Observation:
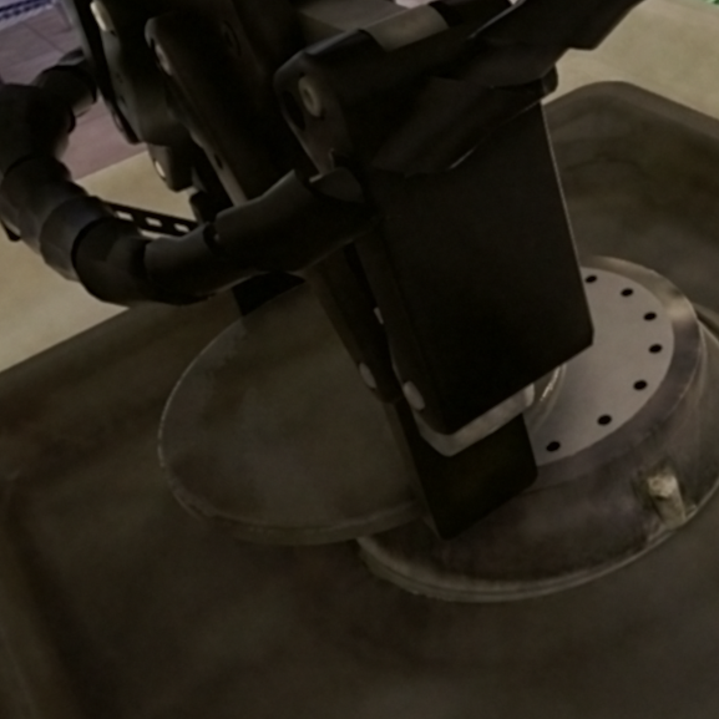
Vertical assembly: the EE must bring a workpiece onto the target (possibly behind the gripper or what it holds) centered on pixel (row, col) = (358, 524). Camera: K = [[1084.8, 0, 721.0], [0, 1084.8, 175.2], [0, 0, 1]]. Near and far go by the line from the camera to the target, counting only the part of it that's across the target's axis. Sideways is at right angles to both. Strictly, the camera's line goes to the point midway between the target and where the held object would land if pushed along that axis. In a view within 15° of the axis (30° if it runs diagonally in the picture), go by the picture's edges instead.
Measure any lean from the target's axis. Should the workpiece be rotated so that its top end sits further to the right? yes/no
no
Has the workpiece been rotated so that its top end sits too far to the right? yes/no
yes
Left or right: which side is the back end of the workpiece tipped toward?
Right
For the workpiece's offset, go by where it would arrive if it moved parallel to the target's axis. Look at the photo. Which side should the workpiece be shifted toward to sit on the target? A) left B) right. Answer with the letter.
B
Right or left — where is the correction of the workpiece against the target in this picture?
Right
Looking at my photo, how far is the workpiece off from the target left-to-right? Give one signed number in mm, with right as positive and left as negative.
-31.7 mm
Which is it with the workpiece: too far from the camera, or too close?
Too close to the camera, 2.3 mm.
